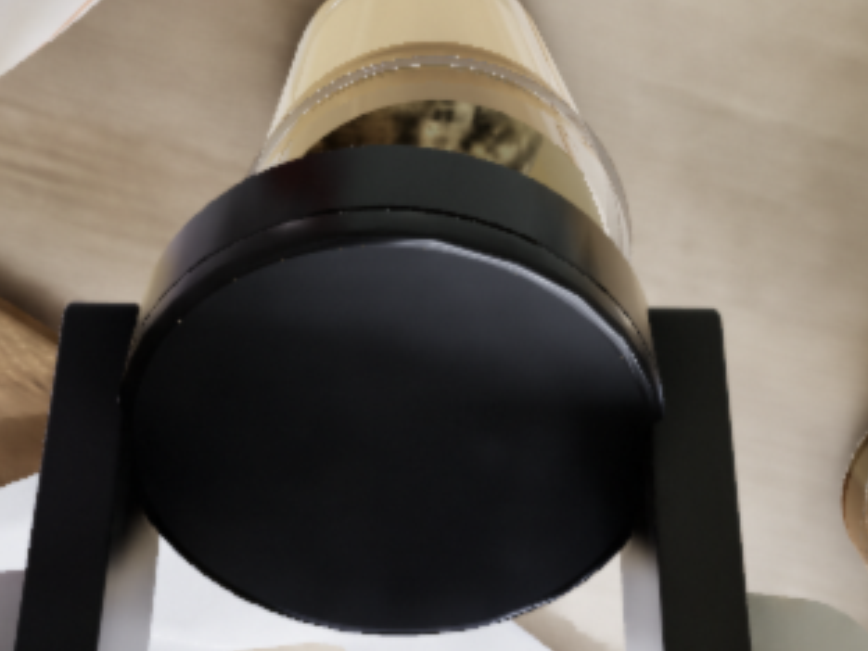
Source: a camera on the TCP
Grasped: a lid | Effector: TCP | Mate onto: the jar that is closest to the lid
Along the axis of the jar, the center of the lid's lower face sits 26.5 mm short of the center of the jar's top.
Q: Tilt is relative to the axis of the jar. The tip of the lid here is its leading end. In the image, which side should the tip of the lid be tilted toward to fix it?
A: Left

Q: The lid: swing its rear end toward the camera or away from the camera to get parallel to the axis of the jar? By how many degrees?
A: toward, 15°

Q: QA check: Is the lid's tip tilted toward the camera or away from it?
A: The tip is tilted 15° toward the camera.

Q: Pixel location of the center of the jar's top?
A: [431, 279]

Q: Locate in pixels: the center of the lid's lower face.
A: [392, 370]

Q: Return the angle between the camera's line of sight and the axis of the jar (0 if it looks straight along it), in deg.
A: 20°

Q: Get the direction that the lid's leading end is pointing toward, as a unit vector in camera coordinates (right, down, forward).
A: [0.07, -0.65, 0.76]

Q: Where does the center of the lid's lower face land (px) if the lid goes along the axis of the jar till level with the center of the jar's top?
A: [394, 277]
